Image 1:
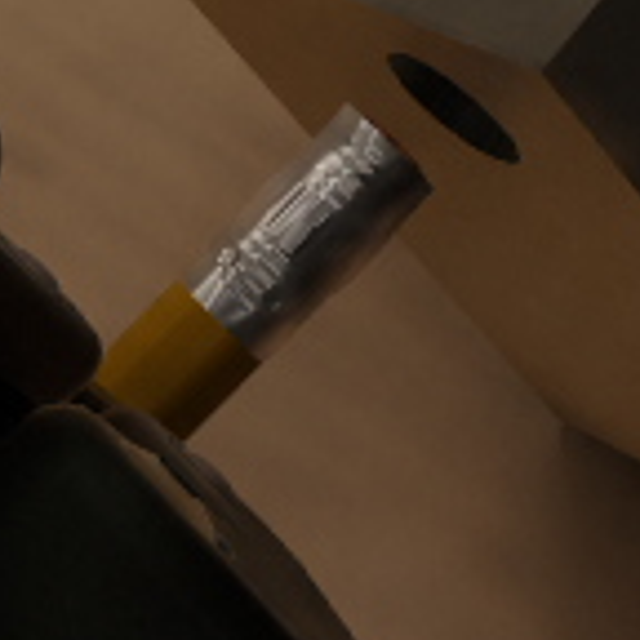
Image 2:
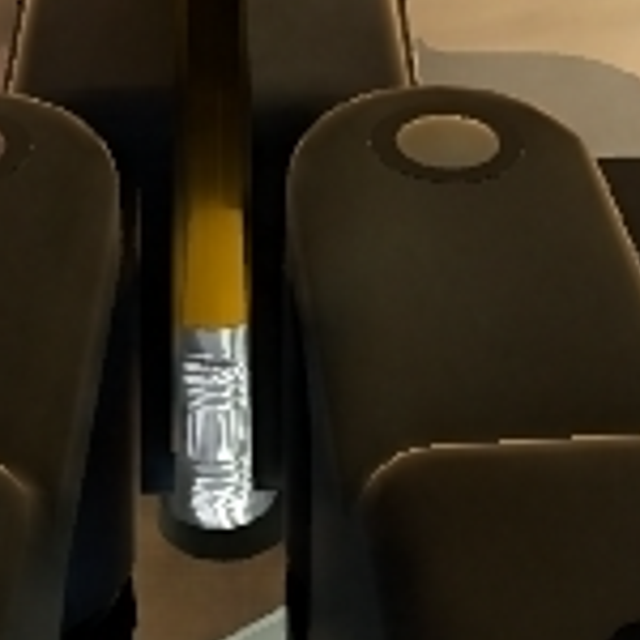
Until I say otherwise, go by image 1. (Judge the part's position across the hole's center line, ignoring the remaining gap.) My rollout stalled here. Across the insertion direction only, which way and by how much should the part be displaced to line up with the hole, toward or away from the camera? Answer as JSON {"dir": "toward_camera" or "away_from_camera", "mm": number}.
{"dir": "away_from_camera", "mm": 3.5}
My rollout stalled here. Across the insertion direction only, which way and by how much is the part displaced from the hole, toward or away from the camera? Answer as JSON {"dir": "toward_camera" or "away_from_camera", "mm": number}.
{"dir": "toward_camera", "mm": 3.5}
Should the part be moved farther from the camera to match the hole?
Yes
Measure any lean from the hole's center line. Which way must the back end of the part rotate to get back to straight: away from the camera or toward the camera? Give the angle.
Toward the camera, 12°
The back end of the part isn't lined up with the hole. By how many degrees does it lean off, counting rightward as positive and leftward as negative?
-5°
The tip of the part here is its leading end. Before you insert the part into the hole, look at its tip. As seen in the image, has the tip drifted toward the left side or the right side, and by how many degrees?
The right side, 5 degrees
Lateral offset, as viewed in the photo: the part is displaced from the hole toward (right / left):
Left
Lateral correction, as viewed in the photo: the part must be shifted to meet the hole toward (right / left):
Right
